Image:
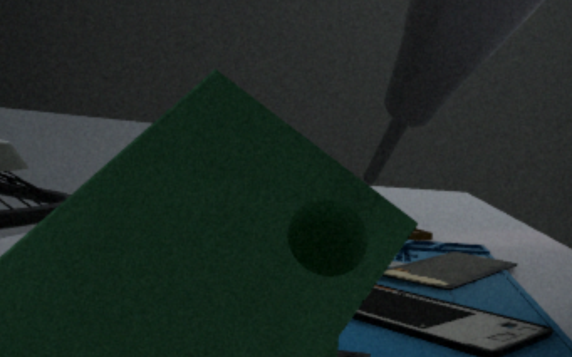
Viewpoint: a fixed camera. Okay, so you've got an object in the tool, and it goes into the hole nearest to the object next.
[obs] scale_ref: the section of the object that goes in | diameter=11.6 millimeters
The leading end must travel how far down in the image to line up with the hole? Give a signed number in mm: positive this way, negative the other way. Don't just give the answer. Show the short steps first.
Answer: Leading end at (369, 177), hole at (328, 237)
Gap along the axis ≈ 12.1 mm
Pushed straight in, it lands at (348, 210)
Its miss has a component of 29.0 px up in the image
Scale that way ≈ 5.82 px/mm
Offset = 29.0 / 5.82 = 5.0 mm
=> 5.0

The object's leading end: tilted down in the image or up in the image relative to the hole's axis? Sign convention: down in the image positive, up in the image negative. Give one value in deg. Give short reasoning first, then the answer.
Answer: Leading end at (369, 177)
30 mm back along its center line: (447, 36)
If it were straight, that would be at (451, 51)
The difference has a component of 15.0 px up in the image
At about 7.69 px/mm, that's 15.0 / 7.69 = 2.0 mm
Its tail end leans asin(2.0 / 30) = 4° that way, so its leading end points down in the image
=> 4

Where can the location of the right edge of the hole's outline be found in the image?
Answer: (368, 242)

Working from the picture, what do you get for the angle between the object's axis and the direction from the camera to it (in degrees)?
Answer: 34

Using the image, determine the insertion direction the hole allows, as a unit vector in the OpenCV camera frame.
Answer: [-0.34, 0.39, 0.86]

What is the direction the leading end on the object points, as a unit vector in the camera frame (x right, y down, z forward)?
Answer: [-0.32, 0.45, 0.83]

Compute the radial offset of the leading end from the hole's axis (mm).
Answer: 5.8
